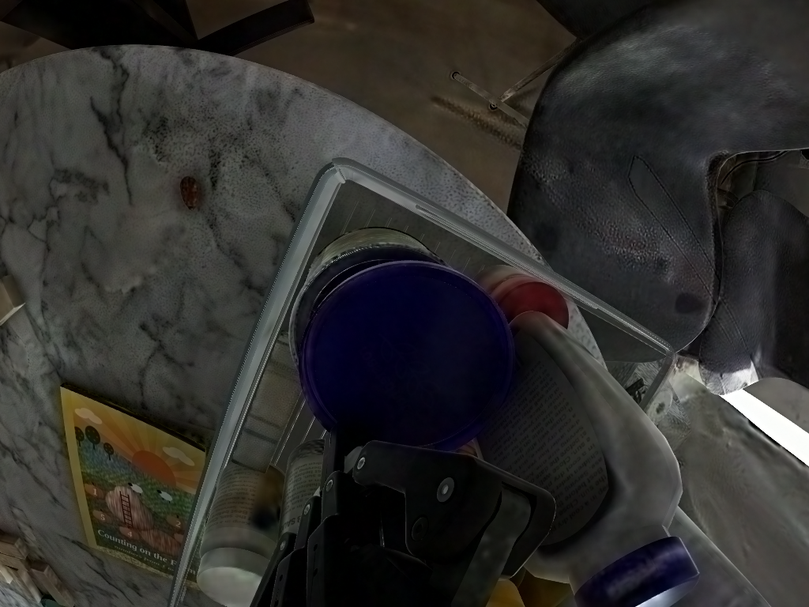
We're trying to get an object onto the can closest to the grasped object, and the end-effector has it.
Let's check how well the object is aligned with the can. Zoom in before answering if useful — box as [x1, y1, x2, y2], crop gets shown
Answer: [190, 130, 540, 480]
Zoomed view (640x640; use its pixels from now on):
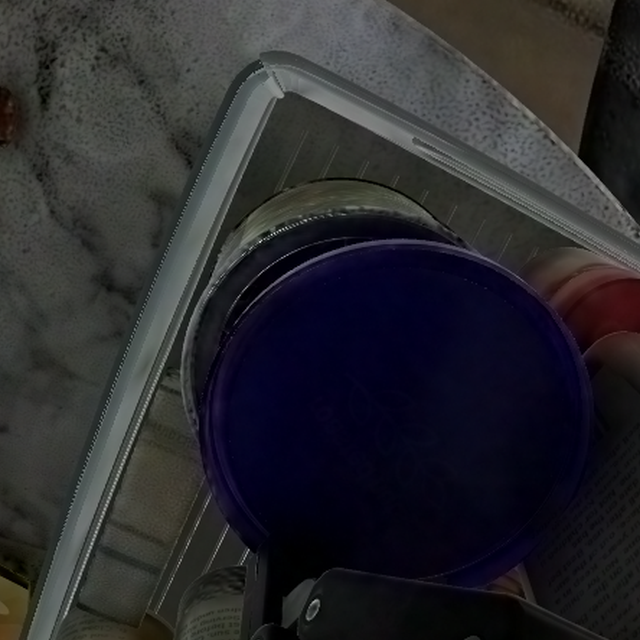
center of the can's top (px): (357, 383)
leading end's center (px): (396, 429)
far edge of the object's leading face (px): (439, 579)
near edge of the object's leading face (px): (345, 246)
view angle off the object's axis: 24°
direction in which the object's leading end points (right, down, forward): [-0.07, -0.26, 0.96]
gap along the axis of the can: 18 mm
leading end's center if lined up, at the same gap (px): (364, 413)
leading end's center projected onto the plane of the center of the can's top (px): (386, 398)
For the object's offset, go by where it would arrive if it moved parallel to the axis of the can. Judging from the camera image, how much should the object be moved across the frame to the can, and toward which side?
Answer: 6 mm toward the left
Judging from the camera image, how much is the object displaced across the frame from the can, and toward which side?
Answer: 6 mm toward the right
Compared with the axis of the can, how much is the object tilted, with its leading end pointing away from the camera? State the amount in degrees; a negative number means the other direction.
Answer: 3
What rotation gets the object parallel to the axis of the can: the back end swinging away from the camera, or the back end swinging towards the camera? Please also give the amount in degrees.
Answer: away, 3°
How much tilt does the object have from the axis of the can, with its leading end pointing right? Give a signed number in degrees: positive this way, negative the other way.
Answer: 3
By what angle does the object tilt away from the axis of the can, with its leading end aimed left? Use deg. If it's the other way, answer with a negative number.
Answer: -3
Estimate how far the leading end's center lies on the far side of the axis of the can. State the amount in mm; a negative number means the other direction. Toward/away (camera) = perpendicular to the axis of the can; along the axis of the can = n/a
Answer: 6
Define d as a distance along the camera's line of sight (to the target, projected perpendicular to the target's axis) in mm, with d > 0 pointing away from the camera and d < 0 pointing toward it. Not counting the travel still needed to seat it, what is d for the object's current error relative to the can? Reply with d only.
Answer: 6
